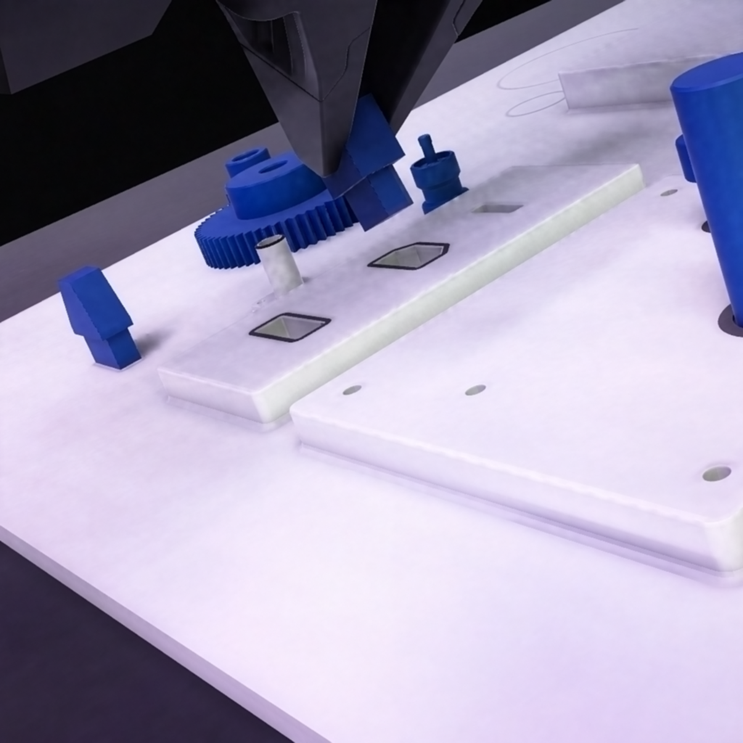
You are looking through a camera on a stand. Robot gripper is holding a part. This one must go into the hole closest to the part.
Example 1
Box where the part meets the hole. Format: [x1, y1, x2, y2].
[270, 100, 520, 350]
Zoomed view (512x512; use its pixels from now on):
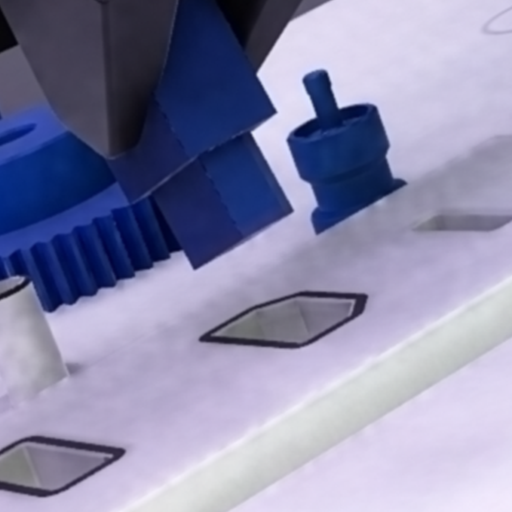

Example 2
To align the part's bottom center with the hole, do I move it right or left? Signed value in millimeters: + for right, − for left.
1.7

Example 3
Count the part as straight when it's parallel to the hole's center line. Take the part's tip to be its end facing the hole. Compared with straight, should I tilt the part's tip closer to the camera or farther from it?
Farther from the camera.

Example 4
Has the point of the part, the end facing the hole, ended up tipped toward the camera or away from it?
Toward the camera

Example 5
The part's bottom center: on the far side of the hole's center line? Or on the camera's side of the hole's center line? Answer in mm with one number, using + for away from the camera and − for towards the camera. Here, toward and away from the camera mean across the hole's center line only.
-5.4

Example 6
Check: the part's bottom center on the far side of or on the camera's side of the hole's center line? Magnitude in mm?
5.4 mm to the camera's side

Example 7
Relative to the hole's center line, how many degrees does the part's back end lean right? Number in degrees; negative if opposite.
-8.8

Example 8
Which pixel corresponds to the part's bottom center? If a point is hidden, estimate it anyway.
(246, 239)

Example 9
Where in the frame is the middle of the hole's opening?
(290, 318)

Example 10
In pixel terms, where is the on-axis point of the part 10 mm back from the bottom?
(203, 161)

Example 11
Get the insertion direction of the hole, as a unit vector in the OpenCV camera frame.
[0.35, 0.87, 0.34]

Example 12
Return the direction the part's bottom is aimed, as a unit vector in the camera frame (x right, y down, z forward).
[0.49, 0.87, 0.07]

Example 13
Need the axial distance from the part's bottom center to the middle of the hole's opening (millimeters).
12.0

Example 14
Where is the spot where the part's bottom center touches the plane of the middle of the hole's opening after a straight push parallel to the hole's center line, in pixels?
(282, 335)
